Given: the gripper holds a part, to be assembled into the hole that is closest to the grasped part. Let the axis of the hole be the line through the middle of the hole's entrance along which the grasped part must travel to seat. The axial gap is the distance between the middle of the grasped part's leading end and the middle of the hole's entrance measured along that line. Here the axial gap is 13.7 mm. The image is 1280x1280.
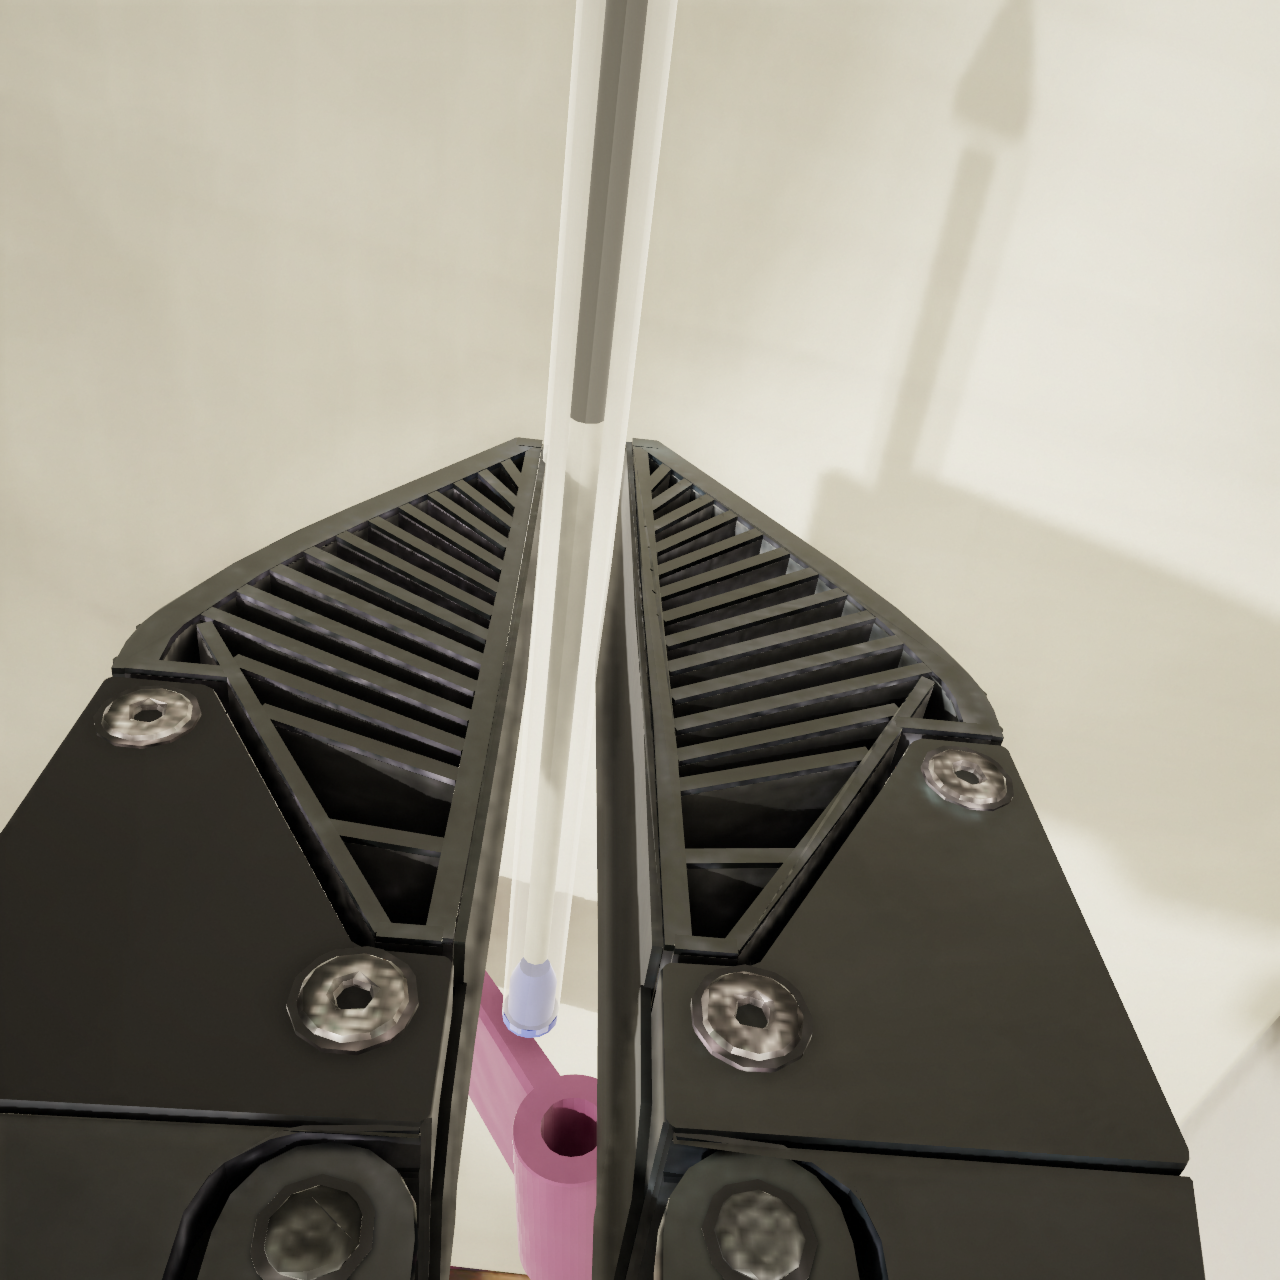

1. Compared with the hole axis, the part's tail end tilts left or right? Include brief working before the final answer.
Leading end at (529, 1018)
50 mm back along its center line: (557, 730)
If it were straight, that would be at (519, 728)
The difference has a component of 37.6 px right
At about 9.05 px/mm, that's 37.6 / 9.05 = 4.2 mm
Its tail end leans asin(4.2 / 50) = 5° that way, so its leading end points left
So: Right
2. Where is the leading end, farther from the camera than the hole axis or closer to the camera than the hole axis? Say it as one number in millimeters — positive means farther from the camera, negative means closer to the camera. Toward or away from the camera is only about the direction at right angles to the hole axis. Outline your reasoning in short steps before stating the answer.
Leading end at (529, 1018), hole at (572, 1126)
Gap along the axis ≈ 13.7 mm
Pushed straight in, it lands at (532, 1080)
Its miss has a component of 48.2 px farther from the camera
Scale that way ≈ 6.43 px/mm
Offset = 48.2 / 6.43 = 7.5 mm
So: +7.5
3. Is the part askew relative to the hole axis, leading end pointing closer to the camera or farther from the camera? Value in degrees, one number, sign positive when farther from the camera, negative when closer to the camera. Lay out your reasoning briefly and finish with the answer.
Leading end at (529, 1018)
50 mm back along its center line: (557, 730)
If it were straight, that would be at (519, 728)
The difference has a component of 2.4 px closer to the camera
At about 5.56 px/mm, that's 2.4 / 5.56 = 0.4 mm
Its tail end leans asin(0.4 / 50) = 0° that way
So: 0
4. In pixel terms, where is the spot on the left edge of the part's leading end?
(501, 1018)
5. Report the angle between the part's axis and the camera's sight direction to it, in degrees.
37
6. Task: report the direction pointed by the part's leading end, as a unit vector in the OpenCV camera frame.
[-0.12, 0.83, 0.55]
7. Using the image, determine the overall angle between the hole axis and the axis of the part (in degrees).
5
